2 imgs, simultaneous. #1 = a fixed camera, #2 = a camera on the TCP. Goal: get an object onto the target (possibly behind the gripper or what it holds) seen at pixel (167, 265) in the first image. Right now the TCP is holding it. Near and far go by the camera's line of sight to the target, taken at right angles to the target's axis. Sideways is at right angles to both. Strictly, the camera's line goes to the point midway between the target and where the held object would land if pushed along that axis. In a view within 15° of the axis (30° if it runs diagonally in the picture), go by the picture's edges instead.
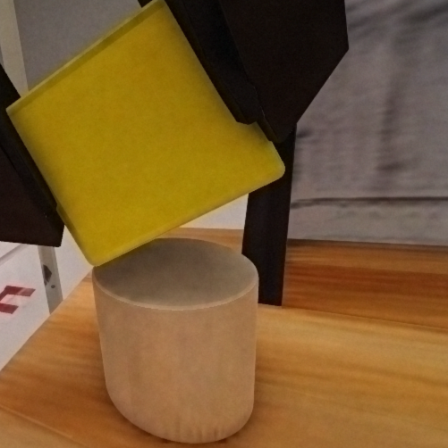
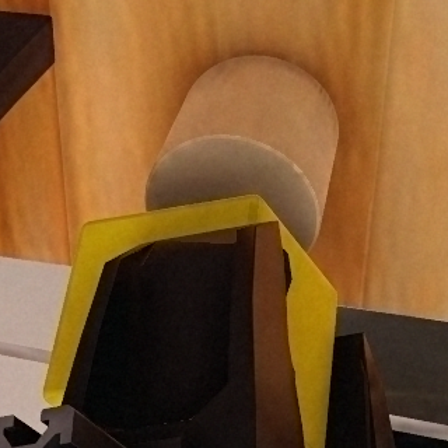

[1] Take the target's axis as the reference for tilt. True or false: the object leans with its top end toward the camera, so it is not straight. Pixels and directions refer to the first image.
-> False
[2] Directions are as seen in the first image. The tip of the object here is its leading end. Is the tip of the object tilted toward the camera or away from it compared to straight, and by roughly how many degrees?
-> Toward the camera, 3°
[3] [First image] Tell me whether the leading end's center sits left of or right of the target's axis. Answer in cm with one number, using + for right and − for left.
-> 0.0
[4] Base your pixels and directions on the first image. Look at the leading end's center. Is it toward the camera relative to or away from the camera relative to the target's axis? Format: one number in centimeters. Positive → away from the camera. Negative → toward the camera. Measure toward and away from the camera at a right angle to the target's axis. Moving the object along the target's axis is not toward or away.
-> 0.1
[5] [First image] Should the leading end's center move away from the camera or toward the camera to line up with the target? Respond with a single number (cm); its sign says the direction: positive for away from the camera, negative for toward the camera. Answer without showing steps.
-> -0.1
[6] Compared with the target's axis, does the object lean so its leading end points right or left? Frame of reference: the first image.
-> right
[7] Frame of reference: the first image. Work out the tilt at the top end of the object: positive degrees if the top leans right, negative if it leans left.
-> -24°
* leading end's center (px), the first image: [165, 207]
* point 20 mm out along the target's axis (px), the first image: [161, 163]
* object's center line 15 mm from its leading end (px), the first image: [124, 136]
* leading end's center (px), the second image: [211, 254]
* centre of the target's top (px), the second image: [229, 213]
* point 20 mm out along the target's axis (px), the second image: [203, 290]
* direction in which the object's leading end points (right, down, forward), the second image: [0.18, -0.82, 0.54]
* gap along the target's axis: 1.2 cm
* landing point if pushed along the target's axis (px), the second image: [226, 212]
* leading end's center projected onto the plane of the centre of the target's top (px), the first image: [168, 264]
